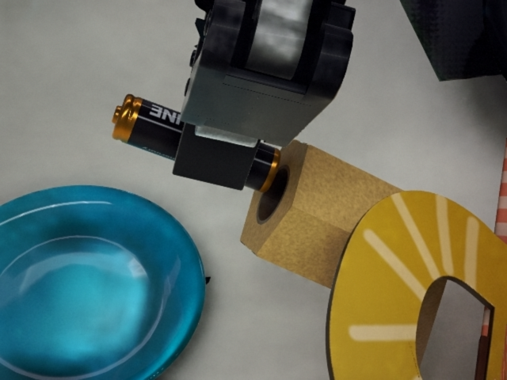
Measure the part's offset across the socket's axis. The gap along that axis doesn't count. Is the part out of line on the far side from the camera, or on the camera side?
On the far side from the camera, 4.2 mm.
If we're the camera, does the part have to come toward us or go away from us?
toward us
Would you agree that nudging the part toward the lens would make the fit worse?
No
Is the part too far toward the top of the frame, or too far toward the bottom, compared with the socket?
Too far toward the top
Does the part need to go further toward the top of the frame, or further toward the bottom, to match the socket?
Further toward the bottom
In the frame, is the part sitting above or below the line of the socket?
Above
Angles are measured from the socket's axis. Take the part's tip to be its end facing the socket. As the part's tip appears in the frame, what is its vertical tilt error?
Tip tilted up
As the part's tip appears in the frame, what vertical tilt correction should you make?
Tip tilted down
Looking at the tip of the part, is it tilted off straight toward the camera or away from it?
Toward
